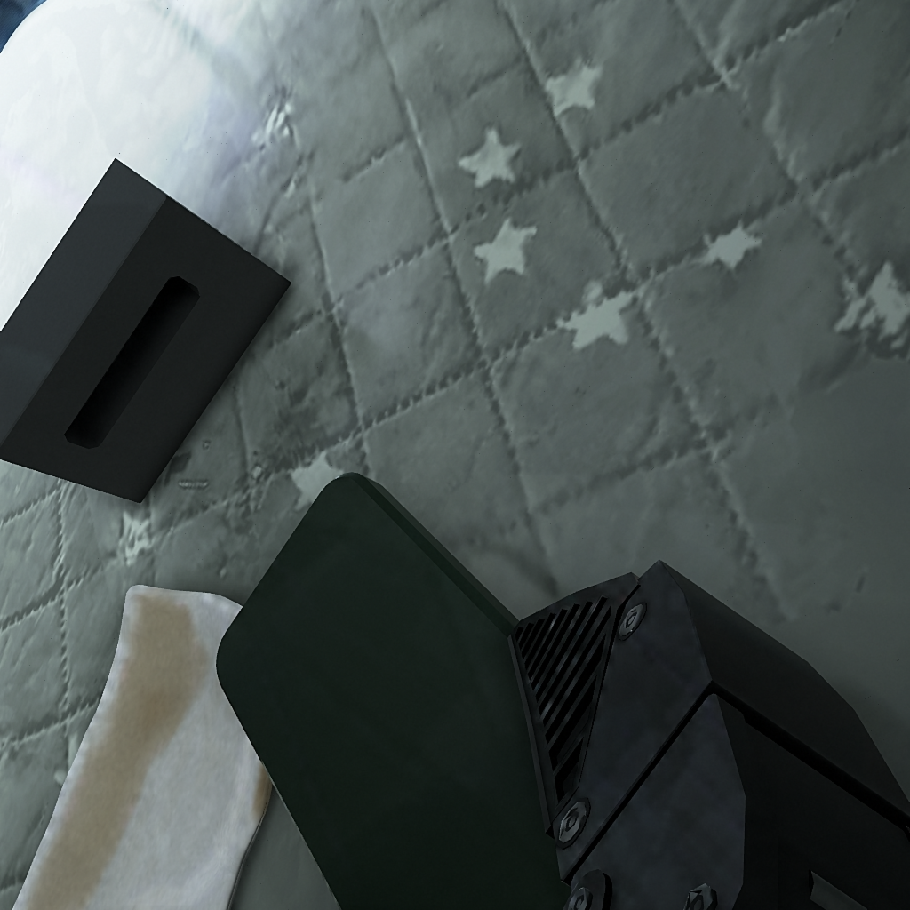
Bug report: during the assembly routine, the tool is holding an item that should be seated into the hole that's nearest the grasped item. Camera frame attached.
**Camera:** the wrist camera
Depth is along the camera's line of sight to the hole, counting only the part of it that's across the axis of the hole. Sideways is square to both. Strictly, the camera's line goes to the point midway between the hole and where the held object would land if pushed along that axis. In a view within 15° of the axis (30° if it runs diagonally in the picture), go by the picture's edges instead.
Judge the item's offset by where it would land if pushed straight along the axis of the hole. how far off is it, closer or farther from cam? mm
farther, 2.1 mm

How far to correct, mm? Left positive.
-5.9 mm

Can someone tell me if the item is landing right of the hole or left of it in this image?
It's landing left of it.

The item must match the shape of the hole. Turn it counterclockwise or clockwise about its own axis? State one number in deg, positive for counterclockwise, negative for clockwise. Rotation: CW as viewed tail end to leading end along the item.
-1

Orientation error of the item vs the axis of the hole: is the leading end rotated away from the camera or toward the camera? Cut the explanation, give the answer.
Away

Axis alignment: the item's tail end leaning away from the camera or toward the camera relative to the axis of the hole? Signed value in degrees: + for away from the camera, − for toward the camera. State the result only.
-7

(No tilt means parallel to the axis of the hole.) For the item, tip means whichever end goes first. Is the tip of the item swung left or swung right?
It's swung right.

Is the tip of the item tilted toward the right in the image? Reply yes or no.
yes

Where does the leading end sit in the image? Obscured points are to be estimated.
[284, 563]

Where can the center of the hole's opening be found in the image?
[133, 364]

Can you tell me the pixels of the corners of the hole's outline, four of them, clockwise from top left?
[172, 272], [204, 291], [95, 451], [60, 439]

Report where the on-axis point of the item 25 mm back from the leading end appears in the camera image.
[325, 619]

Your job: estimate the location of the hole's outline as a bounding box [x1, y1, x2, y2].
[60, 272, 204, 451]

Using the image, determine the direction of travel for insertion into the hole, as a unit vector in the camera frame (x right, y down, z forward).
[-0.63, -0.49, 0.60]

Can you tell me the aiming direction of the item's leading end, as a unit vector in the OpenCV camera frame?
[-0.55, -0.45, 0.70]

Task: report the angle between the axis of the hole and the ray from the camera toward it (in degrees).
33°

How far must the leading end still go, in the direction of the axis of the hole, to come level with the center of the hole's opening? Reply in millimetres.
113.5 mm

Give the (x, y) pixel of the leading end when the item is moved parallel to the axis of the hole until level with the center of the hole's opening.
[123, 379]
